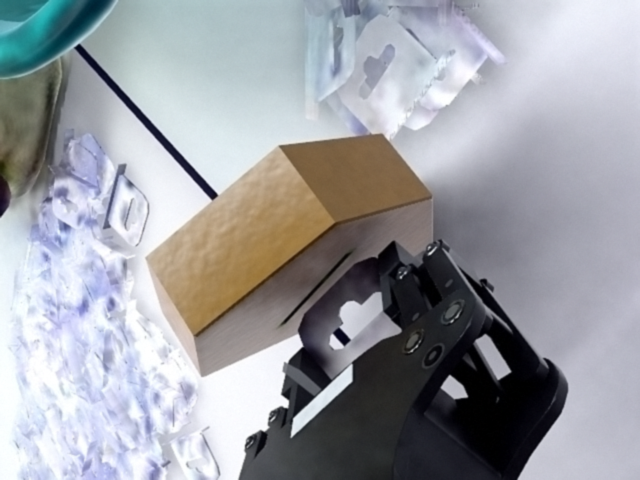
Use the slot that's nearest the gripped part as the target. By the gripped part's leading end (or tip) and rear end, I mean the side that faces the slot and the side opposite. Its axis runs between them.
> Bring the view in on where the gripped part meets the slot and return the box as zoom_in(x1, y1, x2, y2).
zoom_in(230, 180, 440, 390)
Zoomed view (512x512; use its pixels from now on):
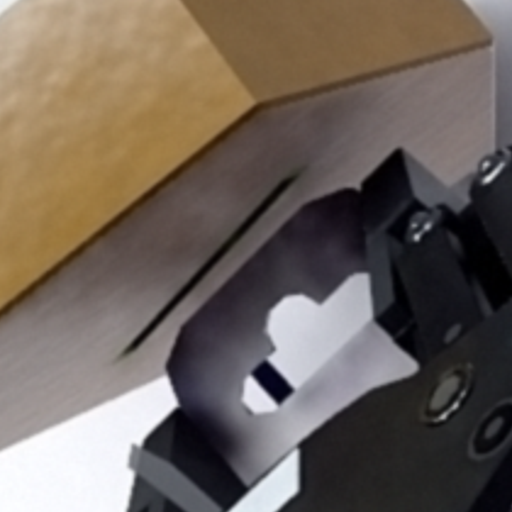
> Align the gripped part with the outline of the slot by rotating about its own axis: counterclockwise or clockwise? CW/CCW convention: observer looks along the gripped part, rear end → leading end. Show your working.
Across its leading end, its midline runs from (165, 343) to (324, 184)
Matched to the slot, that would run from (186, 332) to (306, 192)
So it's rolled about 20° clockwise
=> Counterclockwise
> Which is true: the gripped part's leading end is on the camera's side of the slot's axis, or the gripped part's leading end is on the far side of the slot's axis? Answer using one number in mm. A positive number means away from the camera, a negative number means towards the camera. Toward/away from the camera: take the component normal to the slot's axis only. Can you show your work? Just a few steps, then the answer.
Leading end at (243, 265), slot at (203, 270)
Gap along the axis ≈ 2.9 mm
Pushed straight in, it lands at (231, 248)
Its miss has a component of 3.0 px towards the camera
Scale that way ≈ 1.72 px/mm
Offset = 3.0 / 1.72 = 1.7 mm
=> -1.7
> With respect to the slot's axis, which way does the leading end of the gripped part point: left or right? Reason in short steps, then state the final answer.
Leading end at (243, 265)
20 mm back along its center line: (345, 381)
If it were straight, that would be at (332, 391)
The difference has a component of 16.2 px right
At about 7.86 px/mm, that's 16.2 / 7.86 = 2.1 mm
Its rear end leans asin(2.1 / 20) = 6° that way, so its leading end points left
=> Left
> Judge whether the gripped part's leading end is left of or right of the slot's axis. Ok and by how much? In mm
4.6 mm right
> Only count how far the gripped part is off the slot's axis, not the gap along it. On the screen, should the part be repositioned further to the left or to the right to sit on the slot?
It should be repositioned further to the left.
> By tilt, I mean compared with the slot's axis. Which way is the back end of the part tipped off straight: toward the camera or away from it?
The back end is tipped away from the camera.
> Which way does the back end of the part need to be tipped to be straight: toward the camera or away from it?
The back end needs to be tipped toward the camera.
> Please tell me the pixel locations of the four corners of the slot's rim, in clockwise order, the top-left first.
(282, 180), (300, 173), (135, 349), (117, 357)
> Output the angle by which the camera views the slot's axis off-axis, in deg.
77
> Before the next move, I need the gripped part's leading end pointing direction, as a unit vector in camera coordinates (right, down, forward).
[-0.65, -0.72, 0.23]
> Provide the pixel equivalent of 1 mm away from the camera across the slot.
1.7
